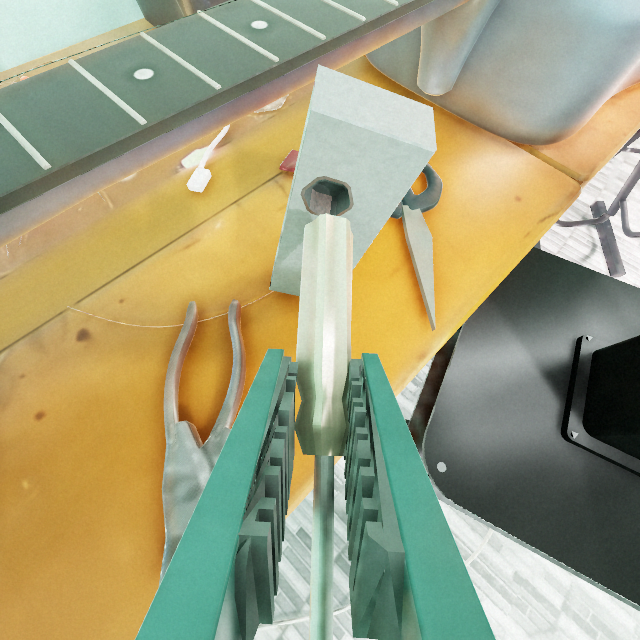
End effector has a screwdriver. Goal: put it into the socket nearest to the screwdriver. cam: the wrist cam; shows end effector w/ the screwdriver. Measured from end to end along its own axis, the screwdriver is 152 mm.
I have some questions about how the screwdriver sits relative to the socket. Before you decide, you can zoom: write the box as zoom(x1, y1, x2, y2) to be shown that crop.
zoom(140, 80, 530, 470)
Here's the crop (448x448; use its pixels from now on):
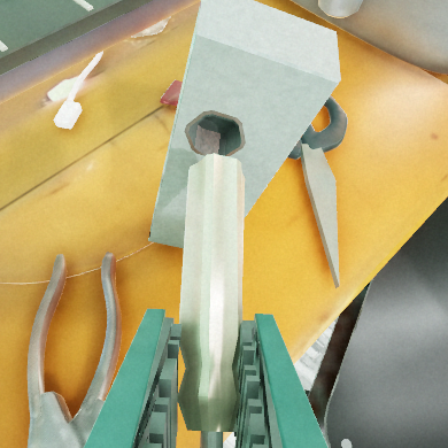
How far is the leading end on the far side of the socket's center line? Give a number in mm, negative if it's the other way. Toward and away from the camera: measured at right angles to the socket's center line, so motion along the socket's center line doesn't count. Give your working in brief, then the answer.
Leading end at (217, 166), socket at (215, 136)
Gap along the axis ≈ 19.1 mm
Pushed straight in, it lands at (222, 117)
Its miss has a component of 20.3 px to the near side
Scale that way ≈ 2.54 px/mm
Offset = 20.3 / 2.54 = 8.0 mm
Final answer: -8.0
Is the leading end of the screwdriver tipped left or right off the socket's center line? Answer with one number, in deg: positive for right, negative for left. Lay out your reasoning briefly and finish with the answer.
Leading end at (217, 166)
50 mm back along its center line: (212, 342)
If it were straight, that would be at (199, 341)
The difference has a component of 13.7 px right
At about 4.48 px/mm, that's 13.7 / 4.48 = 3.1 mm
Its tail end leans asin(3.1 / 50) = 4° that way, so its leading end points left
Final answer: -4
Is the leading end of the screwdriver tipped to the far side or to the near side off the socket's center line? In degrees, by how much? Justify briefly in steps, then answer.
If it were straight, the screwdriver would be seen about 49° from end-on
It's seen about 48° from end-on
Its tail end leans 49 - 48 = 1° to the near side, so its leading end points to the far side
Final answer: 1° to the far side
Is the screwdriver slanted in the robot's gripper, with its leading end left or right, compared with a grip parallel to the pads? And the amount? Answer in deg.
1° left
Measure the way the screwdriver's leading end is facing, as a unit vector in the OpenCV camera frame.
[0.03, -0.91, 0.41]
